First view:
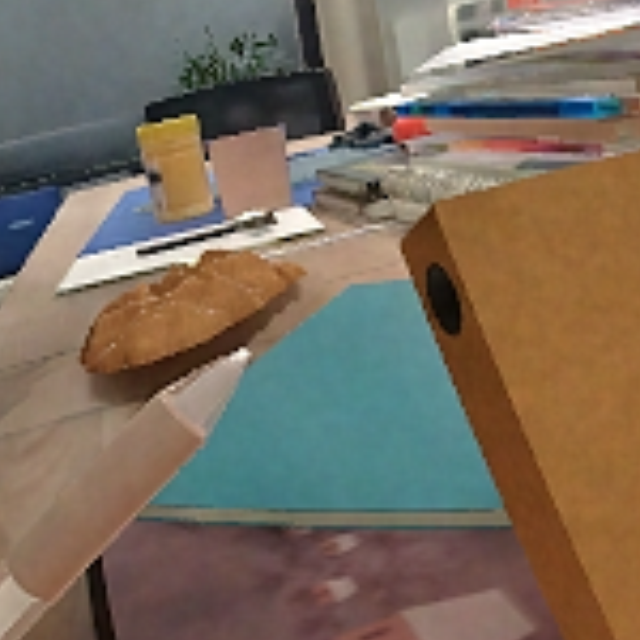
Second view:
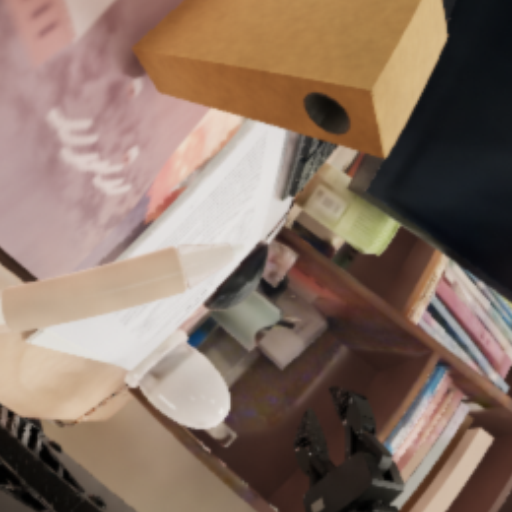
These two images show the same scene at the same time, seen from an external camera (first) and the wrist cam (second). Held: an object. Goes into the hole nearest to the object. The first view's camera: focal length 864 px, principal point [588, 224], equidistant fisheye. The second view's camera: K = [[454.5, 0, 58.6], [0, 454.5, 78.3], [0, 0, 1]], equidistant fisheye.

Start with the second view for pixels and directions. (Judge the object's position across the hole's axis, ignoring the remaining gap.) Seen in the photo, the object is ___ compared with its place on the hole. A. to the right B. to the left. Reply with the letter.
A
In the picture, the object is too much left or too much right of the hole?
Too much right
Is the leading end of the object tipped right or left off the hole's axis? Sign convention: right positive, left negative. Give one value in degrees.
+30
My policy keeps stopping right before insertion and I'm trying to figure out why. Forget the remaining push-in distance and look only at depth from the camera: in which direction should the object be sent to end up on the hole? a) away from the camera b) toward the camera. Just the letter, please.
b
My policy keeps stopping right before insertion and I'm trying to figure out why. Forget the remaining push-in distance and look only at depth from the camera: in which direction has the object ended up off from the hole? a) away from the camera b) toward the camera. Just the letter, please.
a
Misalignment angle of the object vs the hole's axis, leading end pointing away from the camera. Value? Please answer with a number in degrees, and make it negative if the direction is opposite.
-3
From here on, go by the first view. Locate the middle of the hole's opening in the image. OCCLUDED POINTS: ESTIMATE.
[443, 300]
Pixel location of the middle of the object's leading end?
[246, 351]
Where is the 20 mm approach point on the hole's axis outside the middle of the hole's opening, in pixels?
[334, 335]
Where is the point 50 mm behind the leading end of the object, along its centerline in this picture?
[32, 575]
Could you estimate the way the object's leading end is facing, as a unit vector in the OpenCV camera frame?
[0.66, -0.68, 0.33]
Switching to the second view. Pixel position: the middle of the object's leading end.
[243, 247]
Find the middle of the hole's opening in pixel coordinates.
[326, 114]
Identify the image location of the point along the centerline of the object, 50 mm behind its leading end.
[14, 309]
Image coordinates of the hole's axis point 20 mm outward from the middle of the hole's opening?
[278, 177]
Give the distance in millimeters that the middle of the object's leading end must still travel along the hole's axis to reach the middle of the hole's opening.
35.2 mm
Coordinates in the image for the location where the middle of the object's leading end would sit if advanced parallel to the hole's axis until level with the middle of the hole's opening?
[334, 131]
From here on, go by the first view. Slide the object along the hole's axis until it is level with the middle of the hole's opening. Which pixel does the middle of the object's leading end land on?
[452, 287]
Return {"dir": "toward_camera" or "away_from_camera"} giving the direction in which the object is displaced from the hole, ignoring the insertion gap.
{"dir": "toward_camera"}
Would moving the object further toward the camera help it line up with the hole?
No
